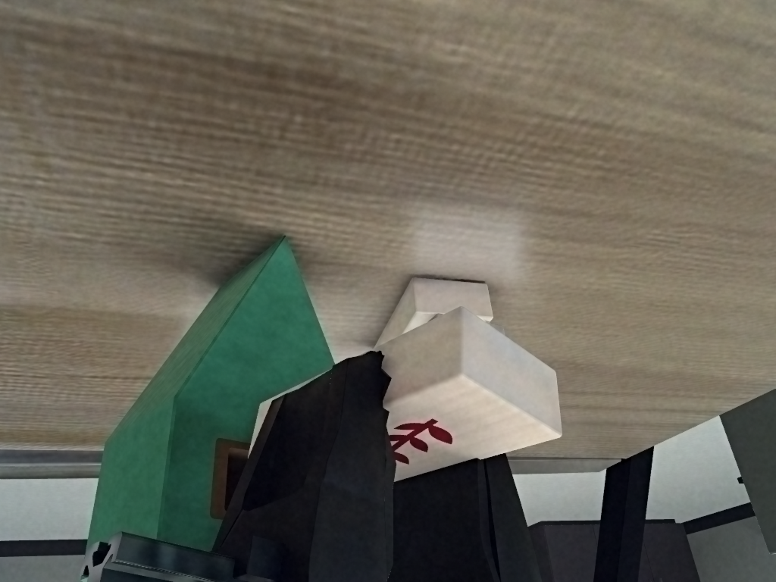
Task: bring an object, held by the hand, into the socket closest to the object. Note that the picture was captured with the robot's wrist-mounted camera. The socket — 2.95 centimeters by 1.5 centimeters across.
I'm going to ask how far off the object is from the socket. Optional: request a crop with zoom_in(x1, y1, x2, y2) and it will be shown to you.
zoom_in(150, 152, 580, 582)
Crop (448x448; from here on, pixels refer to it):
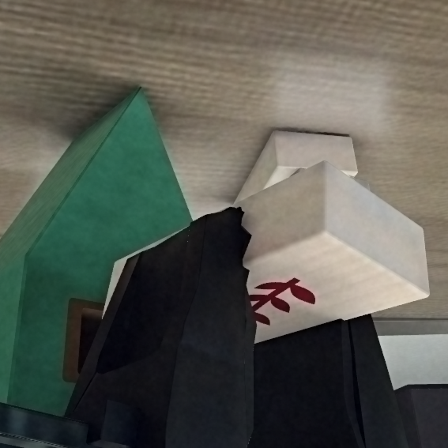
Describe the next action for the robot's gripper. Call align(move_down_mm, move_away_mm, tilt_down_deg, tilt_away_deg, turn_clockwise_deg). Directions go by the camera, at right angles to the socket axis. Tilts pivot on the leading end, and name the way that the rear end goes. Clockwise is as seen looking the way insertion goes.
align(5.4, 0.8, -2, 0, -10)
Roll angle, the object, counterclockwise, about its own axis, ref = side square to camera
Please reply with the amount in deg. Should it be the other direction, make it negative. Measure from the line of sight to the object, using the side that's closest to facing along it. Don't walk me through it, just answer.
-35.0
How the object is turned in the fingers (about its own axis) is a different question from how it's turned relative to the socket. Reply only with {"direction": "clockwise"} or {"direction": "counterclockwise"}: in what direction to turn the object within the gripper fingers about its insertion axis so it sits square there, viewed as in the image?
{"direction": "counterclockwise"}
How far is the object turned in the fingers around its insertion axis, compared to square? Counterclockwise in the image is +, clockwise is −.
-2.1°
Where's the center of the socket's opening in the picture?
[134, 347]
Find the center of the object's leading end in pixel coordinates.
[159, 311]
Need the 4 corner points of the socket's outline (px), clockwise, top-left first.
[82, 307], [183, 325], [183, 385], [77, 374]
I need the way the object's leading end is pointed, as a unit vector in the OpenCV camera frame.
[-0.70, 0.39, 0.60]
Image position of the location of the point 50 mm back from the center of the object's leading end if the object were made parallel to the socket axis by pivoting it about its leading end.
[327, 240]
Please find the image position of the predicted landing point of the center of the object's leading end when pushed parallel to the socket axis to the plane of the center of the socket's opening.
[124, 326]
